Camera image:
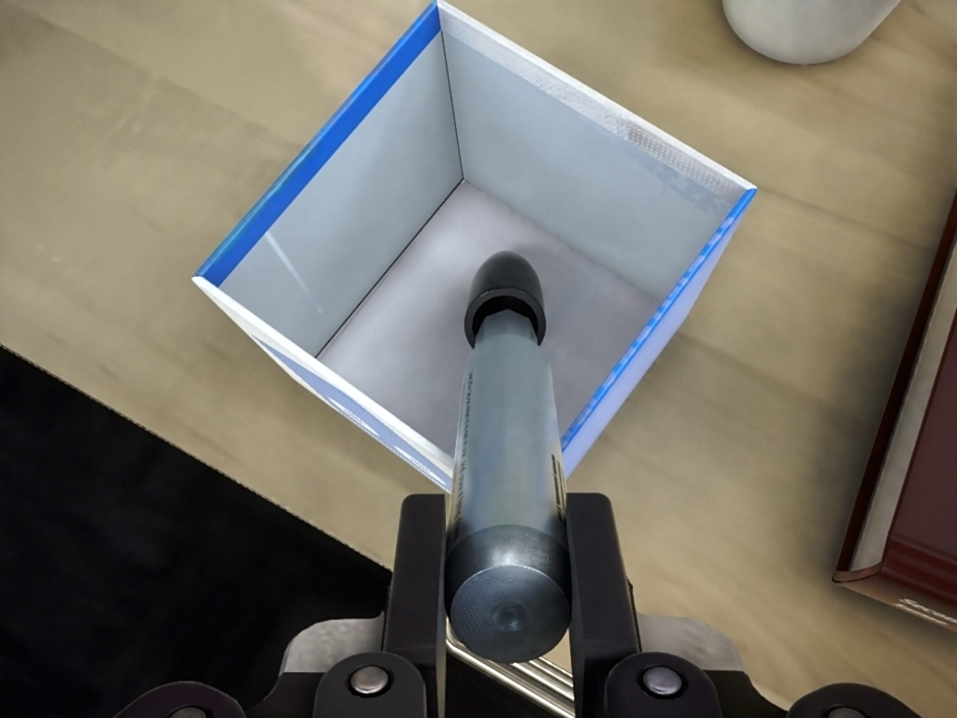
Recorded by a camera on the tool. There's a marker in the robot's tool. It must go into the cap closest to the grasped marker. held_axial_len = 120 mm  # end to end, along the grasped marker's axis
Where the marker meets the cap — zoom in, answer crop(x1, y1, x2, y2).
crop(390, 260, 580, 450)
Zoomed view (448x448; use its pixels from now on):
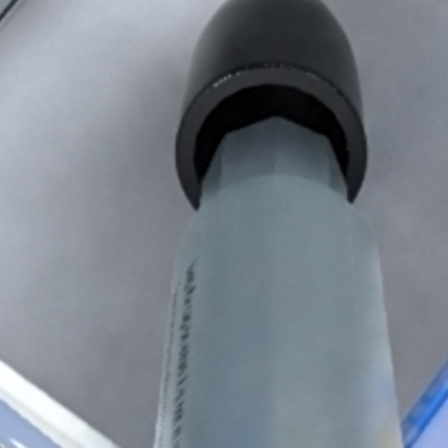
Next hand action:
Move the marker 2.7 mm towards the camera. Then guide it straight in.
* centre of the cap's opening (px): (271, 157)
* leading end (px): (274, 185)
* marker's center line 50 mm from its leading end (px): (274, 373)
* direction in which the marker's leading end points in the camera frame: [0.03, -0.37, 0.93]
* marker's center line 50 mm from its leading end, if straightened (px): (269, 382)
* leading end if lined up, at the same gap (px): (271, 162)
